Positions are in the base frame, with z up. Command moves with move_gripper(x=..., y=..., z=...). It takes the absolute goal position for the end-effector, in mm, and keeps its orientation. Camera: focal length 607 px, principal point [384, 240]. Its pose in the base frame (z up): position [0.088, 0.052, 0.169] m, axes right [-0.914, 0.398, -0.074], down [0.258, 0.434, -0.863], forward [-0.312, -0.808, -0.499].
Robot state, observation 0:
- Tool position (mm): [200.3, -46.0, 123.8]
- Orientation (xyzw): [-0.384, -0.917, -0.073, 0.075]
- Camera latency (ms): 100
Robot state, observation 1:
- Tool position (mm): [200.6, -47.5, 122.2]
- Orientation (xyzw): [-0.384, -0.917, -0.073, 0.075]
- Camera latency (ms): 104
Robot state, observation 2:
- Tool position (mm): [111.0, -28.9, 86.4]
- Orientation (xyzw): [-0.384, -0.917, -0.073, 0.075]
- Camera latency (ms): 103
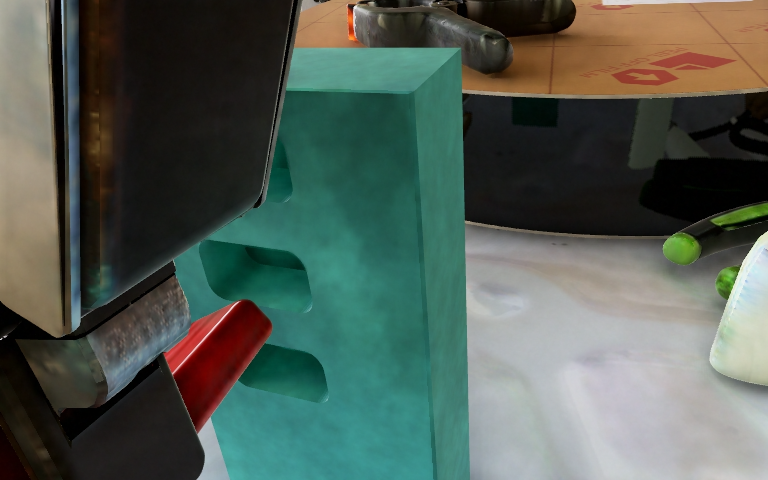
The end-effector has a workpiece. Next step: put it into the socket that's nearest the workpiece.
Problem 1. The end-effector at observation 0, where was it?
[200.3, -46.0, 123.8]
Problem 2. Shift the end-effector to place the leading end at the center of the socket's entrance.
move_gripper(x=104.0, y=-38.2, z=90.2)
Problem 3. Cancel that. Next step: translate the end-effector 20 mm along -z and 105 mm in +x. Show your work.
Now at [111.0, -28.9, 86.4]
Move by [105.0, 0.0, -20.0]
x: 111.0 + 105.0 = 216.0
y: -28.9 + 0.0 = -28.9
z: 86.4 - 20.0 = 66.4
So: move_gripper(x=216.0, y=-28.9, z=66.4)
